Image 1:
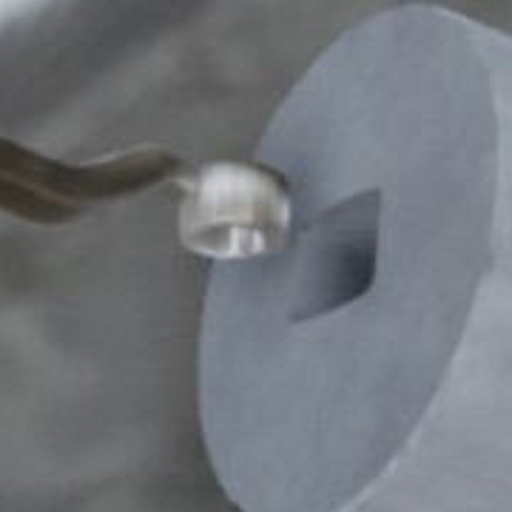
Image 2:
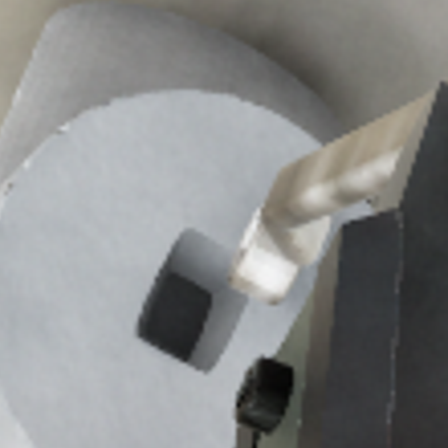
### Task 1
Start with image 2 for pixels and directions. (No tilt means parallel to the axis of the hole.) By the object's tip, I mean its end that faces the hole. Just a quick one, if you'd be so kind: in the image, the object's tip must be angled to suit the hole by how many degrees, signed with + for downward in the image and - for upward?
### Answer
+5°
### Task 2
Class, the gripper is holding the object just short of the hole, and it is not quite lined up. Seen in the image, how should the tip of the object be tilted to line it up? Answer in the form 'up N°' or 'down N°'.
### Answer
down 5°
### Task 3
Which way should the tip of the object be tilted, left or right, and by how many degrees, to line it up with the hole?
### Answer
Left, 2 degrees
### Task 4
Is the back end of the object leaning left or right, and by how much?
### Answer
Left, 2°
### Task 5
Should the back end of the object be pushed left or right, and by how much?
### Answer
Right, 2°
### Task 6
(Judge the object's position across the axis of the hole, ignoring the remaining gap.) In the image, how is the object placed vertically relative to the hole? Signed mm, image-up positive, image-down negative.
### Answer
+5 mm
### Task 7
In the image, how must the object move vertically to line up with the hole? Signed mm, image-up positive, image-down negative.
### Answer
-5 mm
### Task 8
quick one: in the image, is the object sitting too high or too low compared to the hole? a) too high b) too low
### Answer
a
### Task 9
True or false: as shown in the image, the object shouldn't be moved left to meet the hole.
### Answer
False
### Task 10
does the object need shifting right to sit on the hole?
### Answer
no
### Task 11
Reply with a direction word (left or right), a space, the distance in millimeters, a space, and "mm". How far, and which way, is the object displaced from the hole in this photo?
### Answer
right 7 mm
